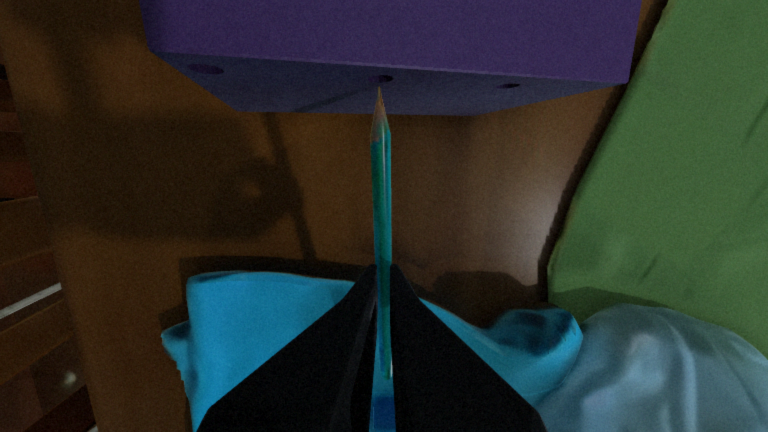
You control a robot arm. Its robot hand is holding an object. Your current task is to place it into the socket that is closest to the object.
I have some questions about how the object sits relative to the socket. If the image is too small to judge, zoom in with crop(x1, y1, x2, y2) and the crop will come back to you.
crop(310, 50, 440, 180)
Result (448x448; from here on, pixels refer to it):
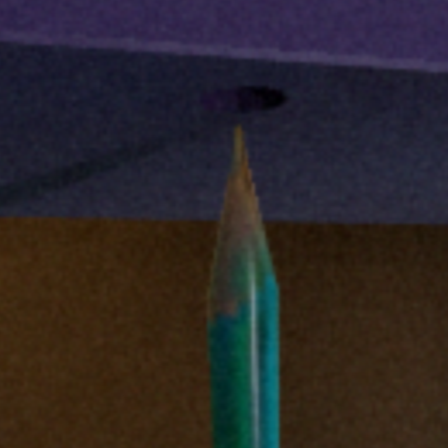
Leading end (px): (238, 125)
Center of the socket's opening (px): (241, 100)
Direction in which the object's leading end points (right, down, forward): [-0.02, -0.89, -0.46]
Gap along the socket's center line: 0.9 mm
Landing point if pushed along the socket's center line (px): (237, 114)

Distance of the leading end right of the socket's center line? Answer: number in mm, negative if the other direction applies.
-0.3

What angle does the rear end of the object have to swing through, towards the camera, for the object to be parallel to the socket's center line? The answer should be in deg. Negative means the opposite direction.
14

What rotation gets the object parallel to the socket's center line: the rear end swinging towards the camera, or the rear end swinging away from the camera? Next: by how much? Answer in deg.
Towards, 14°

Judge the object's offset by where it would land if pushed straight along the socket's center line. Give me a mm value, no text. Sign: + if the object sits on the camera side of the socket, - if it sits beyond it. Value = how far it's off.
-4.7

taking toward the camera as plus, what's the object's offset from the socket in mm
-4.7 mm
